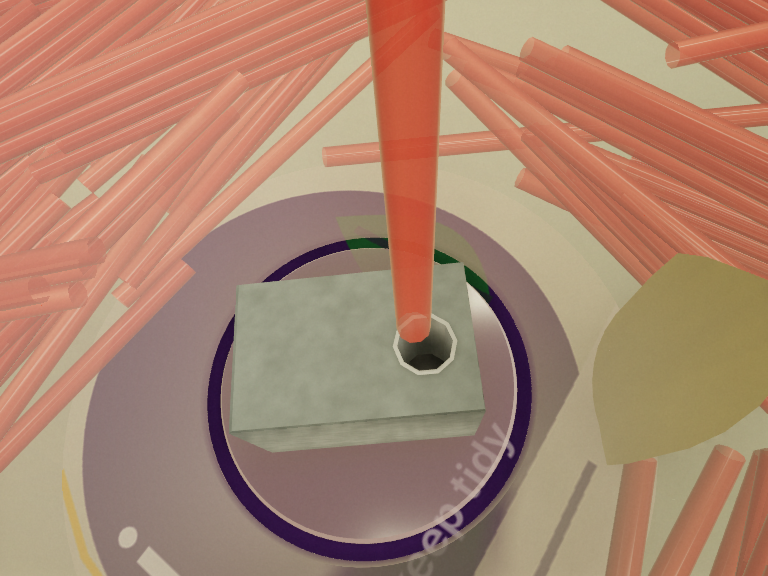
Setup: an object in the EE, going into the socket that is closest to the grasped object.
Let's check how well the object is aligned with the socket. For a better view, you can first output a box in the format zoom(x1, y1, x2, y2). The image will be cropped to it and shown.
zoom(310, 250, 490, 430)
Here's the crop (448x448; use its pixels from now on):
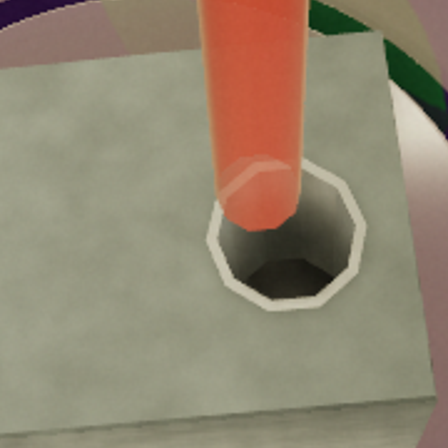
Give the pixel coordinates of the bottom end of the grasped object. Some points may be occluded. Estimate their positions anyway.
(258, 192)
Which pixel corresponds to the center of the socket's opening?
(286, 232)
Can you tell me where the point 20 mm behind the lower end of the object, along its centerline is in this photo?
(254, 32)
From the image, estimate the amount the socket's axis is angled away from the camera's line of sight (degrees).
18 deg
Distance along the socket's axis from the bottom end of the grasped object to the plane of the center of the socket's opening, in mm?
7.9 mm
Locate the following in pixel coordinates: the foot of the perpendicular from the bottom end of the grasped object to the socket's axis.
(284, 194)
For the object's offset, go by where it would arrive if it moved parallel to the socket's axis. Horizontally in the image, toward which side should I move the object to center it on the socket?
The right.
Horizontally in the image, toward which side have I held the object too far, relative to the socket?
The left.
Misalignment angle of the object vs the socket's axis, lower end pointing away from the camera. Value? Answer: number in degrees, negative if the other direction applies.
-4
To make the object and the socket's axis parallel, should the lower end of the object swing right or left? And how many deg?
right, 2 deg
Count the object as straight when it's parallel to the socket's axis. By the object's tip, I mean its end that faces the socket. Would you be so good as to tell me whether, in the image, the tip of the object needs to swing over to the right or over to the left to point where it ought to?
It needs to swing 2° over to the right.
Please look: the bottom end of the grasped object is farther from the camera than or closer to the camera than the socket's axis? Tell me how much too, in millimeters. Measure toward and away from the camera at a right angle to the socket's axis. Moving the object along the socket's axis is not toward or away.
farther, 0.3 mm
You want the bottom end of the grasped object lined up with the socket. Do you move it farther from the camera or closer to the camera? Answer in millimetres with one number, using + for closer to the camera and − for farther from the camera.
0.3
